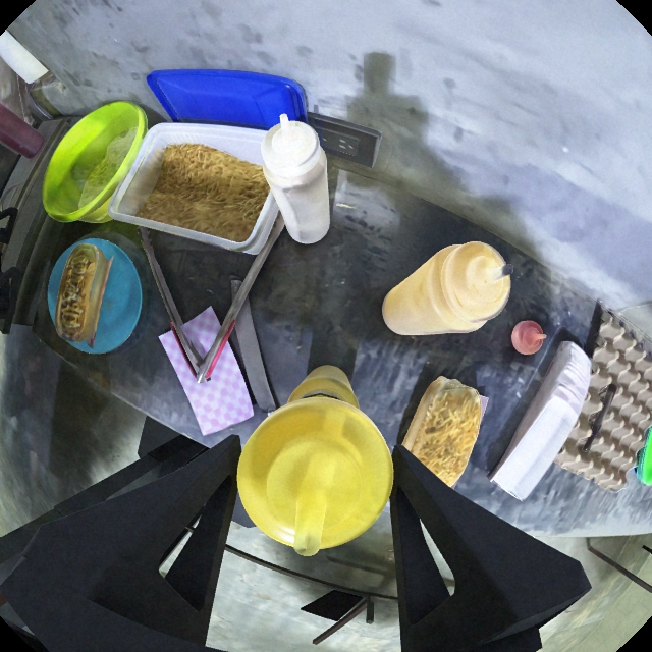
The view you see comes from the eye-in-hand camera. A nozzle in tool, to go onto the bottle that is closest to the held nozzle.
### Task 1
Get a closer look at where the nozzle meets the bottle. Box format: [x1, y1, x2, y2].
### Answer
[140, 322, 470, 652]
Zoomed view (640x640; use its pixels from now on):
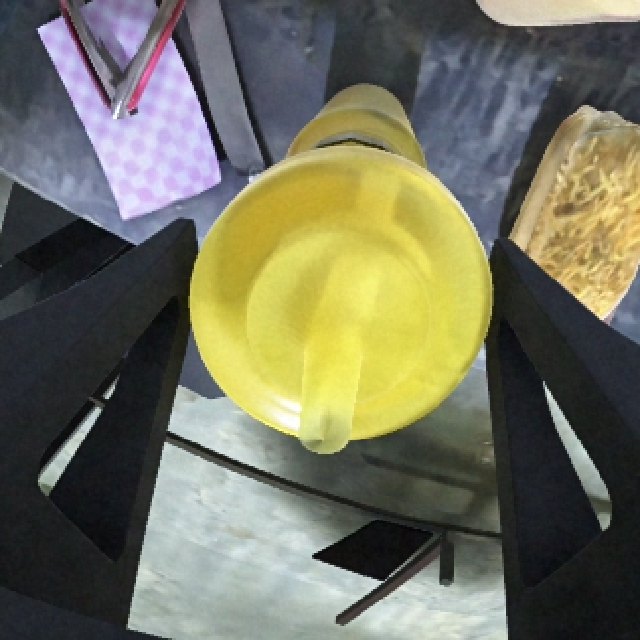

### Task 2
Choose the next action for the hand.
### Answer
Swing the nozzle's back end 4° toward the bottom of the picture, pivoting on its leading end. Move the nozzle 3.7 mm left and 14.4 mm toward the bottom of the picture. Then guide it straight on.
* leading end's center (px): (342, 284)
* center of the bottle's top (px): (350, 201)
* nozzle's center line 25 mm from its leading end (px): (336, 336)
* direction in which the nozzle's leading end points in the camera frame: [0.00, 0.13, 0.99]
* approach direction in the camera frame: [0.03, 0.06, 1.00]

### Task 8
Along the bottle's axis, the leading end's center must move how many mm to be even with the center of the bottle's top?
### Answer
Hard to tell at this size: about 97 to 121 mm. A closer look would settle it.
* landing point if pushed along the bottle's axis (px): (360, 166)
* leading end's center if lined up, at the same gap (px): (324, 345)
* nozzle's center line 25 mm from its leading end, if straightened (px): (332, 346)
